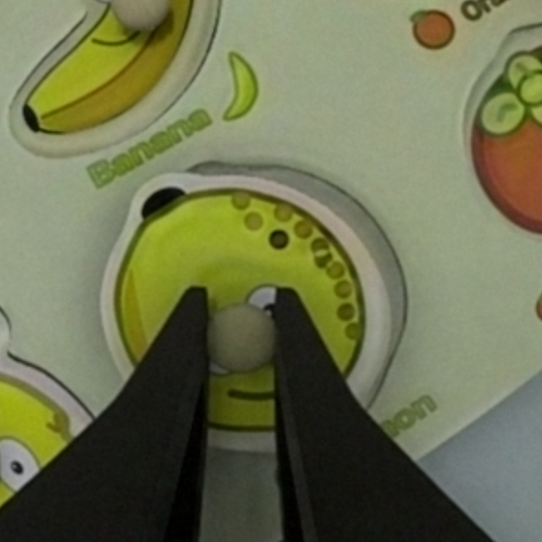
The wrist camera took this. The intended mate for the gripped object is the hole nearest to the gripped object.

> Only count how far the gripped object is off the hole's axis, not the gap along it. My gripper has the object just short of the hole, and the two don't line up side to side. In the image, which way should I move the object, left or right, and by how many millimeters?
Right, 5 mm
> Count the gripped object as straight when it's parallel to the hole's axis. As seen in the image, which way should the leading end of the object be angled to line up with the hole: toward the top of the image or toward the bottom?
bottom
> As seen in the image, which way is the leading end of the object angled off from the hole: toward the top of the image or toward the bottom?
top
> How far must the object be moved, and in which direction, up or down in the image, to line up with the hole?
3 mm up
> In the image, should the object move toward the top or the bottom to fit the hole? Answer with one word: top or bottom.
top
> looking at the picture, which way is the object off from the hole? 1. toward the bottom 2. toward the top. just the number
1
